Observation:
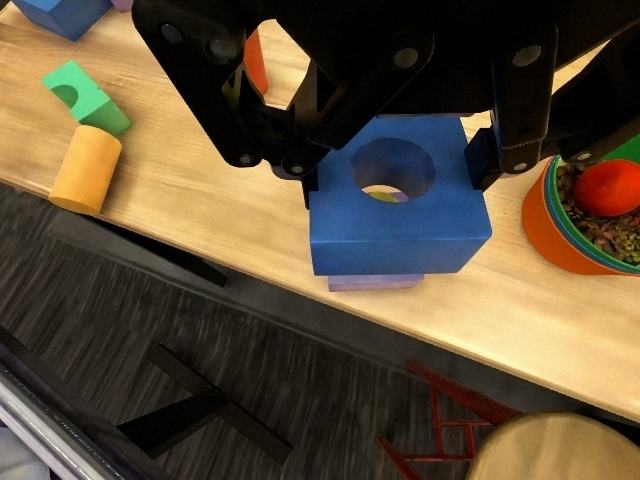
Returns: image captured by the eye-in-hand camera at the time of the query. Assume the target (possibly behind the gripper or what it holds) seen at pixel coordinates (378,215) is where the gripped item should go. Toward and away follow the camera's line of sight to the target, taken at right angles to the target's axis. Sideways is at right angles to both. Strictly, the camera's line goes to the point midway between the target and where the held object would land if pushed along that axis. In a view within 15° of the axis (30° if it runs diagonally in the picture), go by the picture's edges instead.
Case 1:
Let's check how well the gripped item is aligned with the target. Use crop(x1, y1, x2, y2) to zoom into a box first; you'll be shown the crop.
crop(260, 60, 510, 310)
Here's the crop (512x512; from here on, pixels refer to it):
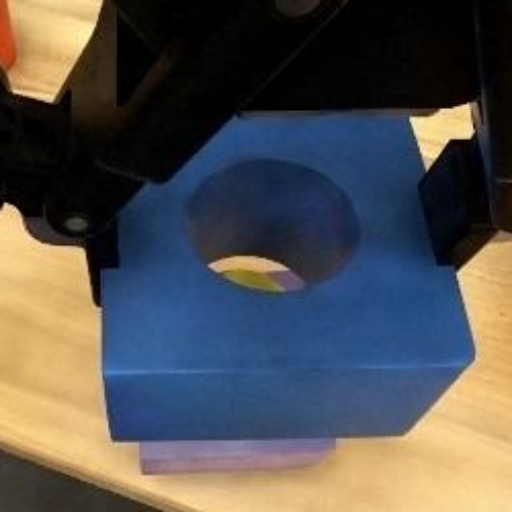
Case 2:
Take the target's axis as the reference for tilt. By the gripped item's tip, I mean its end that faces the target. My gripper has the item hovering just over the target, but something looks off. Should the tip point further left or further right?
Further left.
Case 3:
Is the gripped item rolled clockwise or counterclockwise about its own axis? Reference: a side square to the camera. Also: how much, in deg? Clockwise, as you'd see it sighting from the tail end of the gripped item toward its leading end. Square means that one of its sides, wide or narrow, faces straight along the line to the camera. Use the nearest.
18° counterclockwise
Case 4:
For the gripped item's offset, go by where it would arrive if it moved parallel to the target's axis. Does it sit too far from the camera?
No.
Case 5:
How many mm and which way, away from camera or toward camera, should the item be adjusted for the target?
15.5 mm away from the camera.
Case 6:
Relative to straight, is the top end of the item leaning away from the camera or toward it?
It leans 8 degrees away from the camera.
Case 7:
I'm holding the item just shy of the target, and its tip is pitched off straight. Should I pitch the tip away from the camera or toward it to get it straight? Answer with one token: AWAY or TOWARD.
AWAY
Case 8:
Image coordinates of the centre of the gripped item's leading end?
[246, 311]
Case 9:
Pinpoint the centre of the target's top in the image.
[242, 318]
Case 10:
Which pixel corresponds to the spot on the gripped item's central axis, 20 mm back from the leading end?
[258, 268]
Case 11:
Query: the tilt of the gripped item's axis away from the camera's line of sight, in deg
34
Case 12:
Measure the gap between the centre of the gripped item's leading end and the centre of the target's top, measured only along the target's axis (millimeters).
39.1
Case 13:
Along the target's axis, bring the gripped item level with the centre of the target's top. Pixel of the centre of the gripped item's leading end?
[228, 358]
